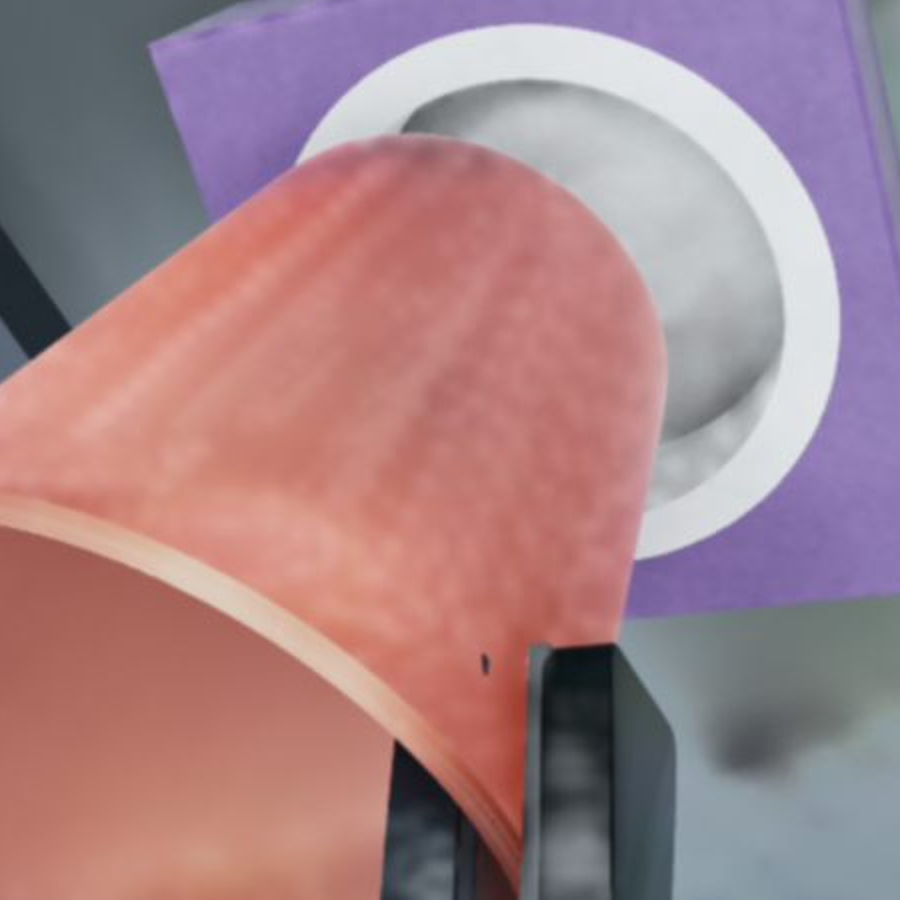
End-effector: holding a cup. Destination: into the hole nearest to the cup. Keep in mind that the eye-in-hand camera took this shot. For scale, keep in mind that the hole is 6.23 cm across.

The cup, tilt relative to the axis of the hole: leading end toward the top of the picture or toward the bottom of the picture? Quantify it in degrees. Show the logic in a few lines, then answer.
Leading end at (454, 325)
50 mm back along its center line: (281, 598)
If it were straight, that would be at (300, 529)
The difference has a component of 78.7 px toward the bottom of the picture
At about 8.66 px/mm, that's 78.7 / 8.66 = 9.1 mm
Its tail end leans asin(9.1 / 50) = 10° that way, so its leading end points toward the top of the picture
So: 10 degrees up
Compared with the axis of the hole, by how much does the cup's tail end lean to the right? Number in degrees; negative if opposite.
-4
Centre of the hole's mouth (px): (543, 312)
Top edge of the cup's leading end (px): (433, 128)
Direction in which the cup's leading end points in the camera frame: [0.30, -0.51, 0.80]
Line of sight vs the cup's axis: 40 degrees
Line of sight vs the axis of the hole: 27 degrees
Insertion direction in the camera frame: [0.25, -0.35, 0.90]
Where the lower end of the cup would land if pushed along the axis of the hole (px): (468, 307)
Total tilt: 11 degrees
